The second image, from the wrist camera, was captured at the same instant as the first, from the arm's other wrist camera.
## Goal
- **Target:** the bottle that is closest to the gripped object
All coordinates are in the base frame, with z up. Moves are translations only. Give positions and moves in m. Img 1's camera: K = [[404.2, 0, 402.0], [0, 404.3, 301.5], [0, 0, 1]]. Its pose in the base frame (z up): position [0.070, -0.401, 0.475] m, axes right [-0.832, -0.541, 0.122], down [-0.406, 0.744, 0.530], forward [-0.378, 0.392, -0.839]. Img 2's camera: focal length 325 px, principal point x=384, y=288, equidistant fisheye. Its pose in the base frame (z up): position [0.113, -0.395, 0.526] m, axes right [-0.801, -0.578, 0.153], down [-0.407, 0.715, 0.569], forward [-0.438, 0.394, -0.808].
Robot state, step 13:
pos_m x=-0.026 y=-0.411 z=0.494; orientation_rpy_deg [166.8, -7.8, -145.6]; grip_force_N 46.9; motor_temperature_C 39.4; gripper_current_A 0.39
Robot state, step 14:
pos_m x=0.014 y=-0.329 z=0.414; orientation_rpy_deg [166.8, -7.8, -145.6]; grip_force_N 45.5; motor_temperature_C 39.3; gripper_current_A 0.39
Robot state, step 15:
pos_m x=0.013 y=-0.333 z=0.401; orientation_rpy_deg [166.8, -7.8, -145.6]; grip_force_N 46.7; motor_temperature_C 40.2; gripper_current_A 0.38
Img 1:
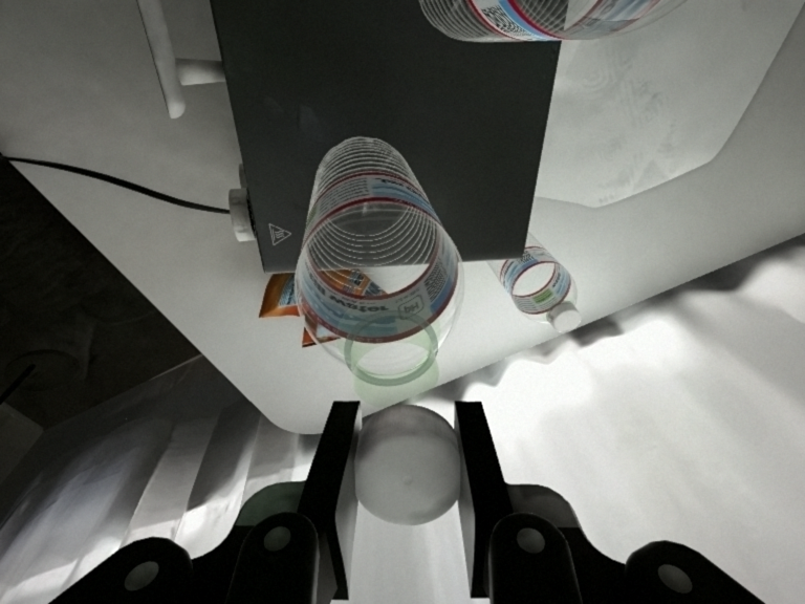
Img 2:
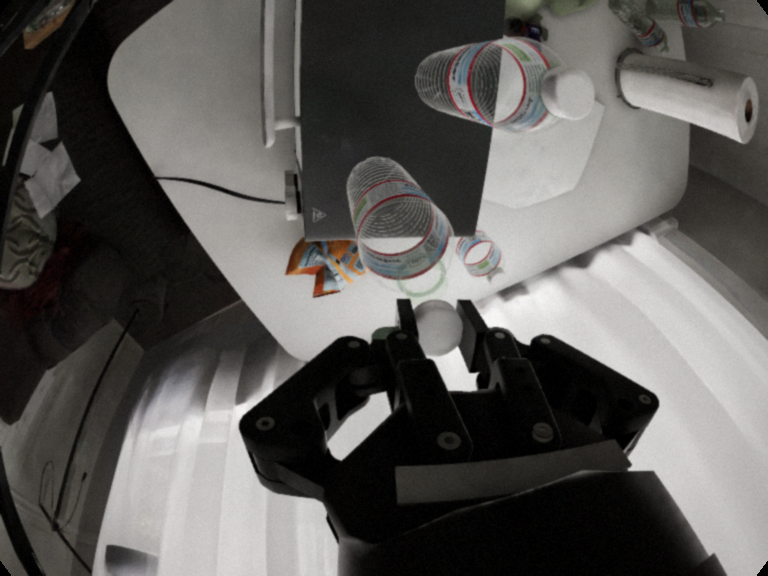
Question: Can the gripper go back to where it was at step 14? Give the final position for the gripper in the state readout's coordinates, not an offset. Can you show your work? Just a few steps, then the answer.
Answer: Now at x=0.013 y=-0.333 z=0.401
Move by x=0.001 y=0.004 z=0.013
x: 0.013 + 0.001 = 0.014
y: -0.333 + 0.004 = -0.329
z: 0.401 + 0.013 = 0.414
Final answer: x=0.014 y=-0.329 z=0.414
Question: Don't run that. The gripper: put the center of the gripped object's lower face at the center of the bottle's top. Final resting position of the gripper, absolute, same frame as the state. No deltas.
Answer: x=0.021 y=-0.343 z=0.375
